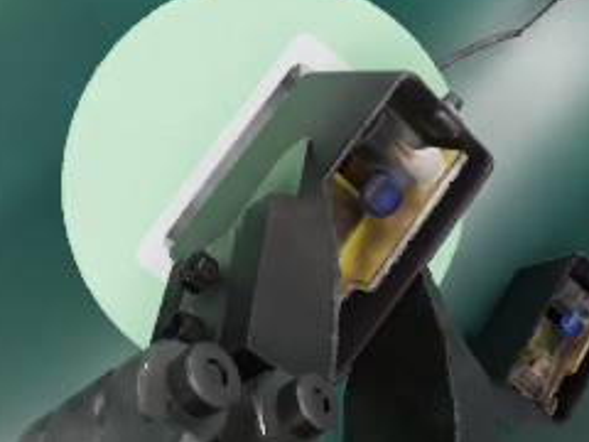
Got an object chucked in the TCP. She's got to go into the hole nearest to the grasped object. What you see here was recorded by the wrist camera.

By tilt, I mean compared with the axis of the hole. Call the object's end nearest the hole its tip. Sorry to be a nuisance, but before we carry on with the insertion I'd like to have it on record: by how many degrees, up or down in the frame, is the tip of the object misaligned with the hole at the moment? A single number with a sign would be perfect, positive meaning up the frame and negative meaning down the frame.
+2°
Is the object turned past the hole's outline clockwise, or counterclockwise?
clockwise
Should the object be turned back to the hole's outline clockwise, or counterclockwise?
counterclockwise
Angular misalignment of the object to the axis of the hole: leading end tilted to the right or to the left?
Left
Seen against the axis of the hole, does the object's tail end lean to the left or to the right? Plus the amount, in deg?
Right, 9°
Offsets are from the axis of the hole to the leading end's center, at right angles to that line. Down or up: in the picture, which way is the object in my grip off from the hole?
down
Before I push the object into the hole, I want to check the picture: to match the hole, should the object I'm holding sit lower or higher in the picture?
higher
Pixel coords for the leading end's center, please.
[281, 196]
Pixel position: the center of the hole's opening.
[277, 187]
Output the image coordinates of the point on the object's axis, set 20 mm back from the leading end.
[321, 211]
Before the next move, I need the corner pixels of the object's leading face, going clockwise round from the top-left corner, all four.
[307, 66], [388, 143], [255, 323], [161, 255]
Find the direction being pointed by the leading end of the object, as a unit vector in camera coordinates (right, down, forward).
[-0.40, -0.17, 0.90]
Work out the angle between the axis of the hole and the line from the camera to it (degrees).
14°
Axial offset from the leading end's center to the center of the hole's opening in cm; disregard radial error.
Can't tell exactly when looking along the axis: probably 0.50 to 2.30 cm. A side view would help.
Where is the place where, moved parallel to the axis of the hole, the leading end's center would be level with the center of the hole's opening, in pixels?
[271, 191]
